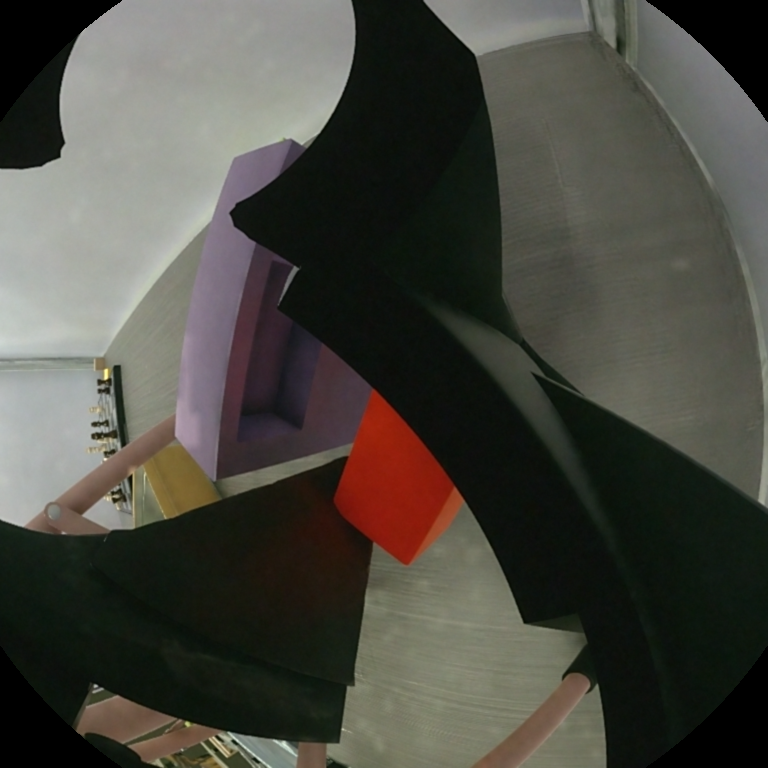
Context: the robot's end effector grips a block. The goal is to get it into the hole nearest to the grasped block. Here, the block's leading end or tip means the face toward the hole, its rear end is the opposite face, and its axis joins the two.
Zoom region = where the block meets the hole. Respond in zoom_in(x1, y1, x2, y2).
zoom_in(100, 100, 550, 550)
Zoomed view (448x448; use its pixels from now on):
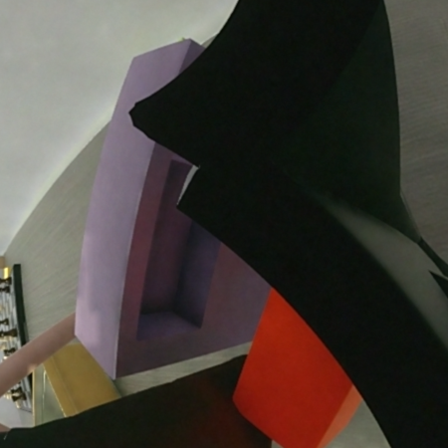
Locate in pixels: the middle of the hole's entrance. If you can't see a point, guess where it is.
(186, 253)
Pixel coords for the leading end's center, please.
(285, 319)
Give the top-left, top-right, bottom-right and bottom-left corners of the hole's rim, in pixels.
(173, 153), (238, 175), (201, 329), (135, 341)
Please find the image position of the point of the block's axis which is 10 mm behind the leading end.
(316, 338)
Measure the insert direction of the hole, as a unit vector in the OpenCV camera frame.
[-0.81, -0.34, 0.48]
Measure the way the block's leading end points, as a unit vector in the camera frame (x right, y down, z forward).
[-0.76, -0.43, 0.49]
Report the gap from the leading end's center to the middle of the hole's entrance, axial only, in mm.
29.9
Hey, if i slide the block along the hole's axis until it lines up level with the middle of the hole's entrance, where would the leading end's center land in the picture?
(207, 281)
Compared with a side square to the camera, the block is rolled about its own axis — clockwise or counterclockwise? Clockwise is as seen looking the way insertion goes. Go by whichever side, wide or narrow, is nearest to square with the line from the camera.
counterclockwise
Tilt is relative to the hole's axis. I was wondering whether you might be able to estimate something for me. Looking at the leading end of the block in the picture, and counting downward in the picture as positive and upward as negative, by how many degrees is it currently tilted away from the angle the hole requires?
-6°
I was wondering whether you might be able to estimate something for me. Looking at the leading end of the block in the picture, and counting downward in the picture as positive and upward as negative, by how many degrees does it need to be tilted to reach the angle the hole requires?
+6°
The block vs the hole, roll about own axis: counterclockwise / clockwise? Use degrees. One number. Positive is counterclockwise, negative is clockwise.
+1
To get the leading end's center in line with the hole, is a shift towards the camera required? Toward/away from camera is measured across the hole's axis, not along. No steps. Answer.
yes
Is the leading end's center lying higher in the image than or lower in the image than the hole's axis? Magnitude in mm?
4.6 mm lower
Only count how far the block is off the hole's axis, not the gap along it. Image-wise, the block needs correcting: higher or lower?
Higher
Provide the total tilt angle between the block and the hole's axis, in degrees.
6
